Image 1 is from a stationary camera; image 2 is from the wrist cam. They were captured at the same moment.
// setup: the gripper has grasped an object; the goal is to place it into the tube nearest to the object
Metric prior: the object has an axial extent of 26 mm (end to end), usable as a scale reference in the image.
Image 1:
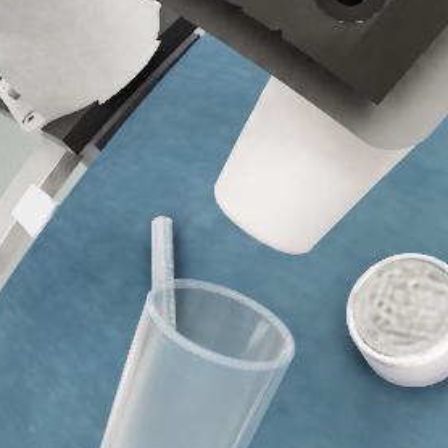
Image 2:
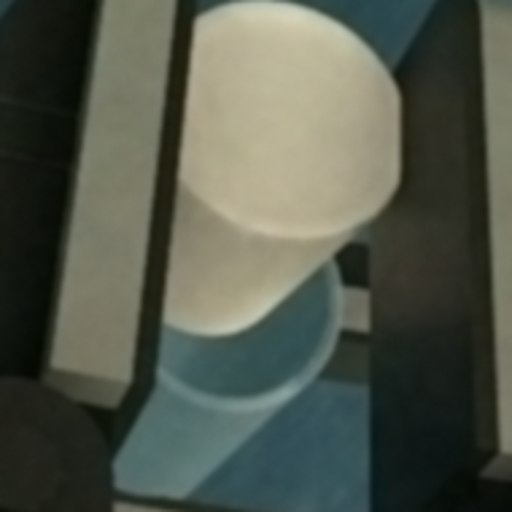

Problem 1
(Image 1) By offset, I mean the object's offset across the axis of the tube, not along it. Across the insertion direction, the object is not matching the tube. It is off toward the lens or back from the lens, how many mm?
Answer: Back from the lens, 5.2 mm.
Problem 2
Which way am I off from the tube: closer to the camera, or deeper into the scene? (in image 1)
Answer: Deeper into the scene.
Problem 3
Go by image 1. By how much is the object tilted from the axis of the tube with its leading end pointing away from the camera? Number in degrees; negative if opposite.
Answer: 4
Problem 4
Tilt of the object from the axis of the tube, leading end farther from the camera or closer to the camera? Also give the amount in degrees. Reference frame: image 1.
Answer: Farther, 4°
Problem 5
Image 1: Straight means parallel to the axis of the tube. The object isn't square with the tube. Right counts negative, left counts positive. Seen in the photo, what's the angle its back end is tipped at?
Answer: -11°
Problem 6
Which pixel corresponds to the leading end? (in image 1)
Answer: [260, 220]
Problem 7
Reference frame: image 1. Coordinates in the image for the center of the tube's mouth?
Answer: [223, 317]
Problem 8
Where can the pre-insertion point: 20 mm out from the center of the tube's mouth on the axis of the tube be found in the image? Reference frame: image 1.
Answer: [283, 180]
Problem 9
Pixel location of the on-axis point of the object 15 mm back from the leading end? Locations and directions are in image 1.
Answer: [326, 129]
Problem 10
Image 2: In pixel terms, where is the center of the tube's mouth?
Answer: [233, 293]
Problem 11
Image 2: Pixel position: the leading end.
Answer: [200, 254]
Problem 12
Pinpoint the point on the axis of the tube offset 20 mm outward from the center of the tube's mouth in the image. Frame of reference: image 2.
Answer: [274, 237]
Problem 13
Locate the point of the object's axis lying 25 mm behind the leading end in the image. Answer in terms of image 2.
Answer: [278, 120]
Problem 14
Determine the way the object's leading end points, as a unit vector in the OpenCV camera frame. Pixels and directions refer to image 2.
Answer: [-0.23, 0.60, 0.77]
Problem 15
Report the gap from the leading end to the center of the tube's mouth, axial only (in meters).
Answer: 0.0129 m
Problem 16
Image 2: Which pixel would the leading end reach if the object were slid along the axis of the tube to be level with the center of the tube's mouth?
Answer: [177, 289]
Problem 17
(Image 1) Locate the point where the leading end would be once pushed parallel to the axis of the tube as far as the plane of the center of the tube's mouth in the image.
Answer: [225, 301]
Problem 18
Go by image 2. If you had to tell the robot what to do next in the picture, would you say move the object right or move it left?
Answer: I'd say move it right.
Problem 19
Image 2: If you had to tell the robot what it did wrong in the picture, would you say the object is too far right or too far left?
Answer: I'd say it's too far left.
